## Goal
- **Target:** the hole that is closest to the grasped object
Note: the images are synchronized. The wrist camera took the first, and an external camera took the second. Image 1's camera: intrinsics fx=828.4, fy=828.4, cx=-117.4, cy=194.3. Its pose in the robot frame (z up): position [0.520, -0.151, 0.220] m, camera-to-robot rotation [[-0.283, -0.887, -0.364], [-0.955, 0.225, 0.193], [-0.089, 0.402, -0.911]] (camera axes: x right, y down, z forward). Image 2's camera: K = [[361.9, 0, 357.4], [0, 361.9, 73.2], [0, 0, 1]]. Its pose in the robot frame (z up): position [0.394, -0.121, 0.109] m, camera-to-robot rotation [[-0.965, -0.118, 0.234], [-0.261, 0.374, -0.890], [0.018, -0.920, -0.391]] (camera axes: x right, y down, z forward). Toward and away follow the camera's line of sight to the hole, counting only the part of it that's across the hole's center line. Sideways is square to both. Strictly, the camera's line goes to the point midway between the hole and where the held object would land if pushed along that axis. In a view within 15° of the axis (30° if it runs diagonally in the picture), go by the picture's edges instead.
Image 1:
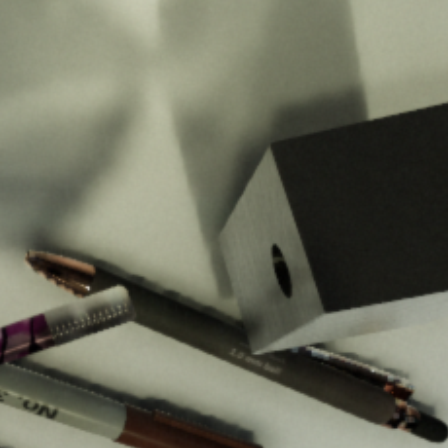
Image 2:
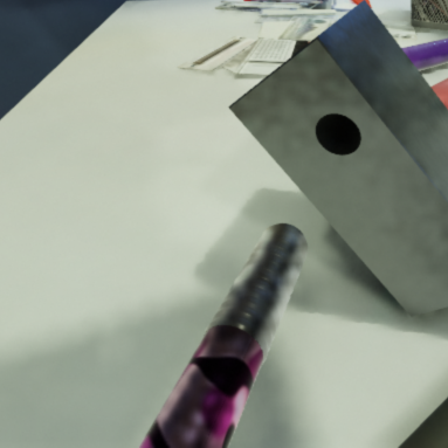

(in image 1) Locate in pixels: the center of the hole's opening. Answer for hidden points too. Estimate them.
[281, 271]

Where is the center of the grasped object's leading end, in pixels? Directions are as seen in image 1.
[129, 301]

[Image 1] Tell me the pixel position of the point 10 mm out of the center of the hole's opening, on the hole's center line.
[232, 280]

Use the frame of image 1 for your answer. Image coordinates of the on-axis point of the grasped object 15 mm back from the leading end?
[64, 323]

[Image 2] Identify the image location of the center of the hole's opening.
[337, 134]

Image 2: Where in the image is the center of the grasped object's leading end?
[286, 240]

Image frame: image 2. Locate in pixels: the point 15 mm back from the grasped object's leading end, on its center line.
[246, 322]

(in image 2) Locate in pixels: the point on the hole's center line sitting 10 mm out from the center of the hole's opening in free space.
[324, 158]

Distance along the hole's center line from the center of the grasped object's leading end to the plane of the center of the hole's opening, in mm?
31.6 mm

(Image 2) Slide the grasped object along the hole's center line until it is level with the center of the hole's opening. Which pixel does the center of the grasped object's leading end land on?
[342, 141]

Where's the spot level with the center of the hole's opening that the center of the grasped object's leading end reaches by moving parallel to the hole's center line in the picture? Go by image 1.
[279, 271]

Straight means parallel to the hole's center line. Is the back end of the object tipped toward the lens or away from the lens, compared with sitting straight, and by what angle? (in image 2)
Toward the lens, 8°

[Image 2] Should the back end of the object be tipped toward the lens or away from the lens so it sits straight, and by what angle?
Away from the lens, 8°
